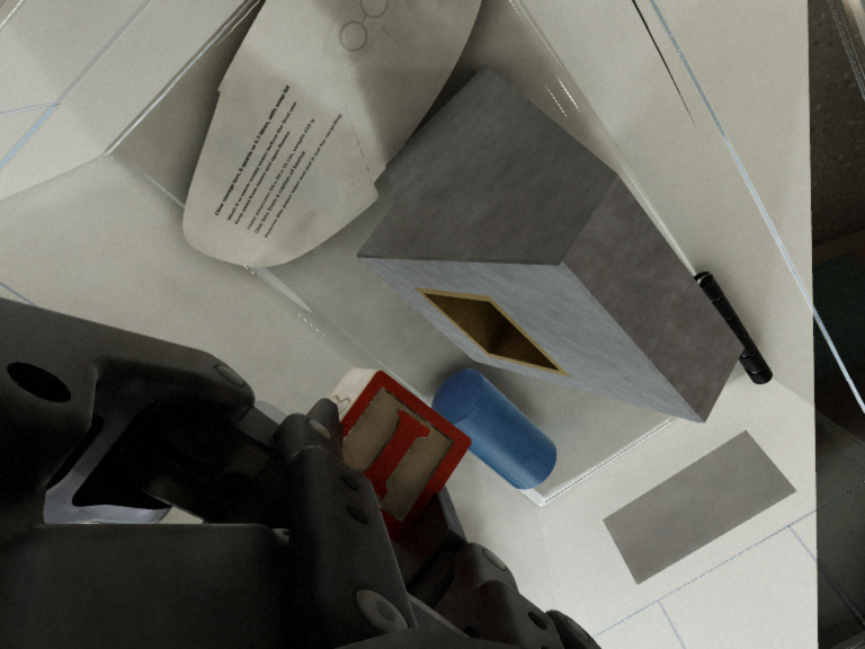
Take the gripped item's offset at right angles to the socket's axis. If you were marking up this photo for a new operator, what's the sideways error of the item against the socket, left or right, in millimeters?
Left, 7.8 mm
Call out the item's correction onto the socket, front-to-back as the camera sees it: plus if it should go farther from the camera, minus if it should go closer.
+7.6 mm
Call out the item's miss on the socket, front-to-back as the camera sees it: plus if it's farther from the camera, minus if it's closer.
-7.6 mm
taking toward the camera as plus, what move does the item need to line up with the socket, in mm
-7.6 mm
